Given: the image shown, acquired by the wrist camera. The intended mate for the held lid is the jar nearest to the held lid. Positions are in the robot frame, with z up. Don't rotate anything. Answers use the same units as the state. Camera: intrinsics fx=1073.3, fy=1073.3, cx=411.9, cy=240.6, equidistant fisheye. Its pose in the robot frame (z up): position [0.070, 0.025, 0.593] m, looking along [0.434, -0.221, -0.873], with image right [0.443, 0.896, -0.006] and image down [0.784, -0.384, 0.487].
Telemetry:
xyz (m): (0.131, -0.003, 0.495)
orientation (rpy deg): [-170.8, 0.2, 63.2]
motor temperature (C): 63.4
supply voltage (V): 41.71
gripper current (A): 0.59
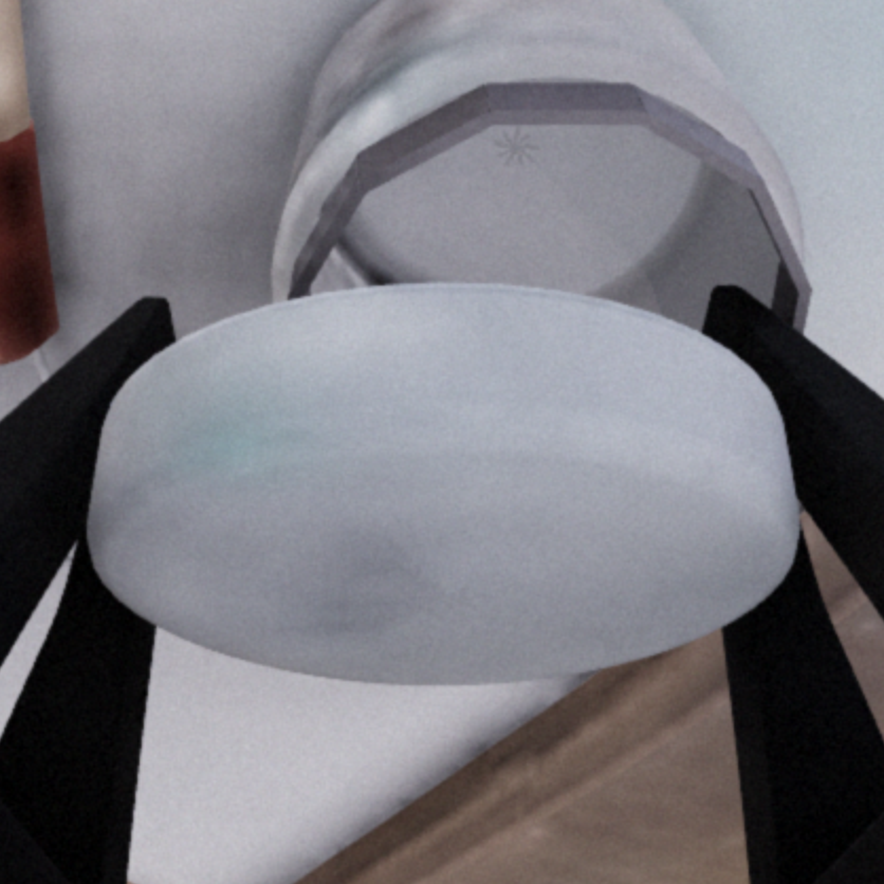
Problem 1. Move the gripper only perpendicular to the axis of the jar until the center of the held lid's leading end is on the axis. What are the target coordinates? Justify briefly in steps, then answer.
Now at (0.131, -0.003, 0.495)
Move by (0.003, 0.011, 0.000)
x: 0.131 + 0.003 = 0.134
y: -0.003 + 0.011 = 0.008
z: 0.495 + 0.000 = 0.495
Final answer: (0.134, 0.008, 0.495)
